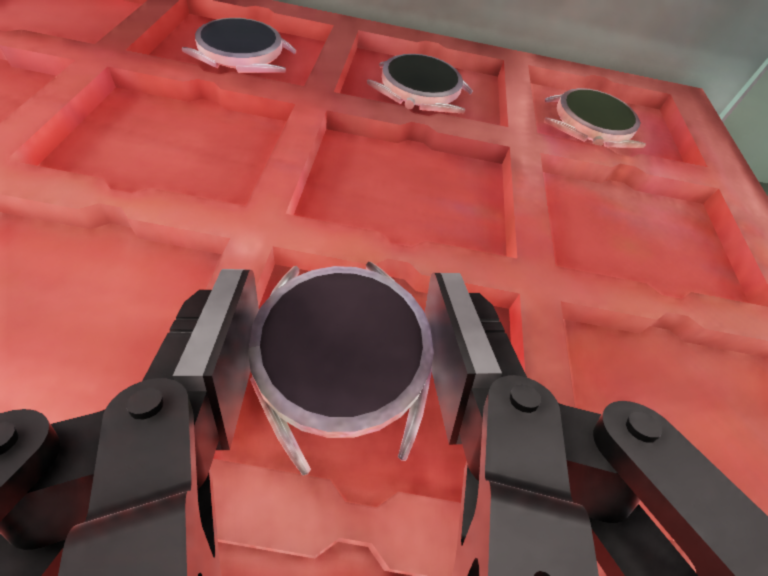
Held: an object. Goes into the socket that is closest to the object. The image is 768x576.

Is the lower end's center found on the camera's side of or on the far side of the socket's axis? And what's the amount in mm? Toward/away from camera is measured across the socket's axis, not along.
Camera's side, 9 mm

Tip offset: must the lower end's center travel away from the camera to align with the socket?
Yes

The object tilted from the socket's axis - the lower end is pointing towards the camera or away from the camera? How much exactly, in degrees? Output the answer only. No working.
Away, 1°
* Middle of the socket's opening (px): (383, 359)
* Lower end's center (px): (342, 355)
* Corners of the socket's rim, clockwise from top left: (275, 236), (520, 283), (537, 535), (181, 471)
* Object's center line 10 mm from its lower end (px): (343, 338)
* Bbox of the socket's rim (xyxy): [181, 236, 537, 535]
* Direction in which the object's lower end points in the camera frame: [-0.10, 0.57, 0.82]
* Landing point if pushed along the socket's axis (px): (339, 378)
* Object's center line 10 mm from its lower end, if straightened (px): (344, 337)
